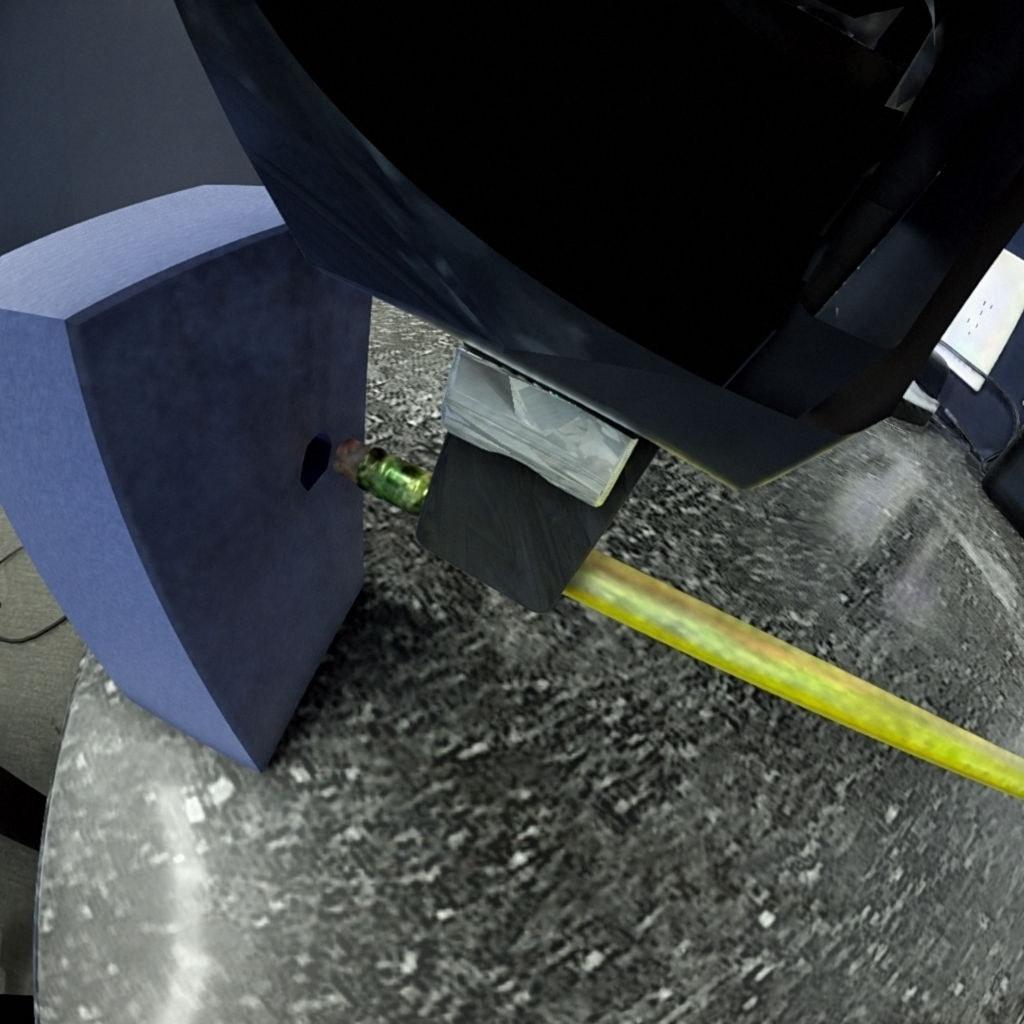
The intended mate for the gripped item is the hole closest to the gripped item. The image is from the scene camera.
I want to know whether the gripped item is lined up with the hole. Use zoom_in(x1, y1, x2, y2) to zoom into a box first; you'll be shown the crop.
zoom_in(220, 330, 450, 560)
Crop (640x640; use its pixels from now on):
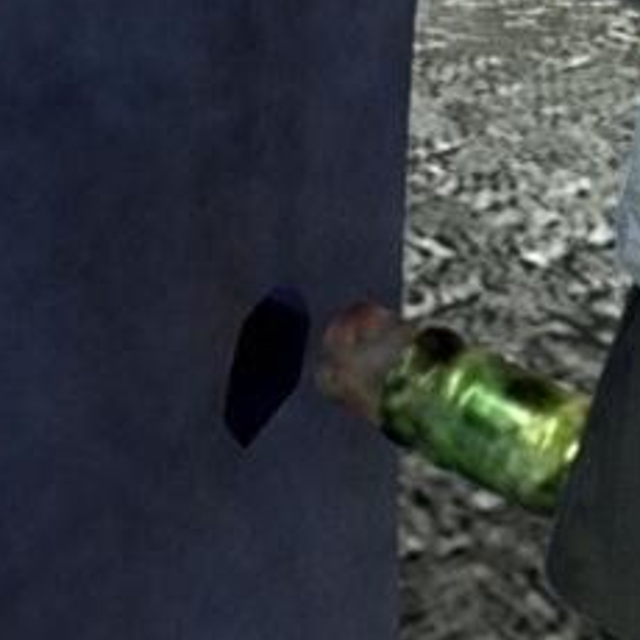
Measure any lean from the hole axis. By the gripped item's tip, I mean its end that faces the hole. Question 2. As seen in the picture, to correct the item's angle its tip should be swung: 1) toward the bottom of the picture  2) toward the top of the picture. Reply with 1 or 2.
1
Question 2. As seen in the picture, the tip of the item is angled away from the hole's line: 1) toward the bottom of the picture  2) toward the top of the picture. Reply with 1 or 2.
2
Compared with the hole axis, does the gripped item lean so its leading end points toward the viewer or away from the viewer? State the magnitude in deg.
Away, 7°
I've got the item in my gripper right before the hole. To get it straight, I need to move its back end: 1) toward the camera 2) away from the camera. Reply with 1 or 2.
2
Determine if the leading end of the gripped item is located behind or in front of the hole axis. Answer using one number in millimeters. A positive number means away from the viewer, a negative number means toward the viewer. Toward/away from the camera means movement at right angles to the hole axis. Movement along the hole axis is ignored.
0
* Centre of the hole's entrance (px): (269, 366)
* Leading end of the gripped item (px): (341, 345)
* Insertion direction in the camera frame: [-0.95, -0.29, 0.04]
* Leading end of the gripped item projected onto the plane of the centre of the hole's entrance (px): (281, 327)
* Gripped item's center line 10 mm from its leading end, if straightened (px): (496, 392)
